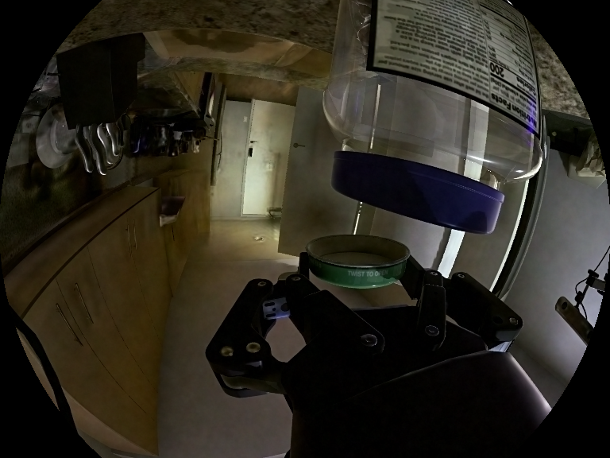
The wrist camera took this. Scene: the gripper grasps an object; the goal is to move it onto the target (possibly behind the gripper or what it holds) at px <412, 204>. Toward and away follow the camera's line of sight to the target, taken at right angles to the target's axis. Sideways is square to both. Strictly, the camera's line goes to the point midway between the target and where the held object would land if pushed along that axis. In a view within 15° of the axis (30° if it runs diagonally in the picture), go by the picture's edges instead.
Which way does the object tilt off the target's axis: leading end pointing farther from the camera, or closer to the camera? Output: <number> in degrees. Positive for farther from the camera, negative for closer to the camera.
3.5
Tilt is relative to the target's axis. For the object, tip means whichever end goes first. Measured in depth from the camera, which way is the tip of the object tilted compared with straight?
Away from the camera
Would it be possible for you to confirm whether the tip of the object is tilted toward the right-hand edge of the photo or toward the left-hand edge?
It is tilted toward the left-hand edge.
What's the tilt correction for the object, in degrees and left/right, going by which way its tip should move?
10.8° right
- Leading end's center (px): (358, 245)
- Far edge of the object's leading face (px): (365, 234)
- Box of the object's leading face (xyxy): [305, 234, 410, 264]
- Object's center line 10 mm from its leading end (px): (357, 259)
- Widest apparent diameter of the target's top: 166 px
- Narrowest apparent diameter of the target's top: 21 px
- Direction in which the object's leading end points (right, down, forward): [-0.01, -0.98, -0.20]
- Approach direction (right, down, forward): [0.14, -0.94, -0.32]
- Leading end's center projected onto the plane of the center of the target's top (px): (369, 194)
